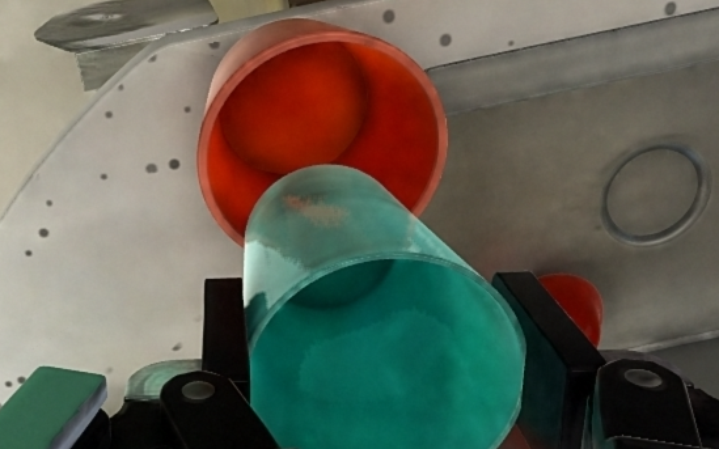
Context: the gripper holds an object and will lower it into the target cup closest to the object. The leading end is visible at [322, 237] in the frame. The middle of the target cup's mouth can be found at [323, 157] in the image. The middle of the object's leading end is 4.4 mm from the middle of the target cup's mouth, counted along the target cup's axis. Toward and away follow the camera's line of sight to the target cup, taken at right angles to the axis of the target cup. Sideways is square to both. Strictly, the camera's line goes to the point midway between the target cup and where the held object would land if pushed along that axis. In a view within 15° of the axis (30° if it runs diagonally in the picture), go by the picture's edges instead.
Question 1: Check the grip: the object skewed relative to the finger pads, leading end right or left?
Left

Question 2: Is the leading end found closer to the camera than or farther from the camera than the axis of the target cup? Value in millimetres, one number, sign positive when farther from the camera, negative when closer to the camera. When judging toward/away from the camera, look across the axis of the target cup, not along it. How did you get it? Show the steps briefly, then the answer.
Leading end at [322, 237], target cup at [323, 157]
Gap along the axis ≈ 4.4 mm
Pushed straight in, it lands at [319, 229]
Its miss has a component of 62.0 px farther from the camera
Scale that way ≈ 3.8 px/mm
Offset = 62.0 / 3.8 = 16.3 mm
Final answer: 16.3

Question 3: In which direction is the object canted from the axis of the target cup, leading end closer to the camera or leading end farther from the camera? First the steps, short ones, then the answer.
Leading end at [322, 237]
50 mm back along its center line: [365, 340]
If it were straight, that would be at [379, 358]
The difference has a component of 22.1 px closer to the camera
At about 4.42 px/mm, that's 22.1 / 4.42 = 5.0 mm
Its back end leans asin(5.0 / 50) = 6° that way, so its leading end points farther from the camera
Final answer: Farther

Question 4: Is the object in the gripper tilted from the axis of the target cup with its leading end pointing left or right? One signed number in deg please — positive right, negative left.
1

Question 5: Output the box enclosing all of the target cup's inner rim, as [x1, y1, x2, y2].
[207, 41, 439, 261]

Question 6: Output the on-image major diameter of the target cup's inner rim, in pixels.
237 px

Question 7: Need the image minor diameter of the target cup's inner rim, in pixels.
212 px

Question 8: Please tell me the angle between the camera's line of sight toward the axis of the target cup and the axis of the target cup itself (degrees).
25°

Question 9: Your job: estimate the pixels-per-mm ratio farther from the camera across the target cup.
3.9

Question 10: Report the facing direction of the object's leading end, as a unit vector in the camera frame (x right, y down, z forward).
[-0.03, -0.37, 0.93]

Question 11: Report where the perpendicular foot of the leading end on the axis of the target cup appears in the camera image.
[327, 164]
